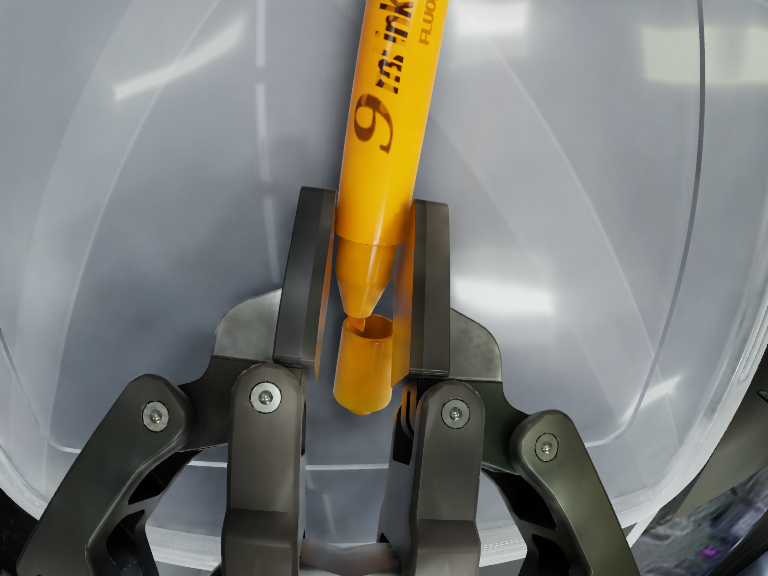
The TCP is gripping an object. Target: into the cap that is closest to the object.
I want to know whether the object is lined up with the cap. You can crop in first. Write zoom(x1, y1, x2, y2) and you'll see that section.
zoom(260, 220, 450, 410)
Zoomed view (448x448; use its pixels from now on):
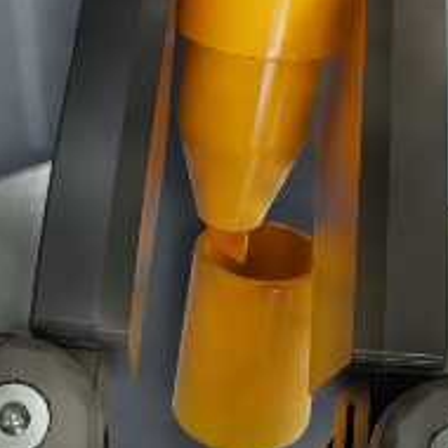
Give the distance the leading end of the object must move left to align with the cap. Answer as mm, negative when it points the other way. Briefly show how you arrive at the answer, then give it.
Leading end at (229, 257), cap at (261, 250)
Gap along the axis ≈ 2.2 mm
Pushed straight in, it lands at (227, 274)
Its miss has a component of 31.6 px left
Scale that way ≈ 8.59 px/mm
Offset = 31.6 / 8.59 = 3.7 mm
Answer: -3.7
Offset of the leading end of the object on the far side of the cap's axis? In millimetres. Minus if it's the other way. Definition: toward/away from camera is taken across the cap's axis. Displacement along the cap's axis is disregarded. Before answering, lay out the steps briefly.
Leading end at (229, 257), cap at (261, 250)
Gap along the axis ≈ 2.2 mm
Pushed straight in, it lands at (227, 274)
Its miss has a component of 27.5 px toward the camera
Scale that way ≈ 4.34 px/mm
Offset = 27.5 / 4.34 = 6.3 mm
Answer: -6.3
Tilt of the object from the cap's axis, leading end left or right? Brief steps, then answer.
Leading end at (229, 257)
20 mm back along its center line: (253, 90)
If it were straight, that would be at (248, 89)
The difference has a component of 5.6 px right
At about 9.7 px/mm, that's 5.6 / 9.7 = 0.6 mm
Its tail end leans asin(0.6 / 20) = 2° that way, so its leading end points left
Answer: left
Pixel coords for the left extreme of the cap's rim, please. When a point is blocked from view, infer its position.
(204, 243)
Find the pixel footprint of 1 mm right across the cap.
8.4
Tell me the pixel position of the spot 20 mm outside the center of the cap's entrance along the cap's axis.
(282, 93)
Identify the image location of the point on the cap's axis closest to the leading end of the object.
(264, 234)
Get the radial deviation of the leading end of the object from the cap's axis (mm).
7.3 mm
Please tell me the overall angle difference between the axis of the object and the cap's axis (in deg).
2°
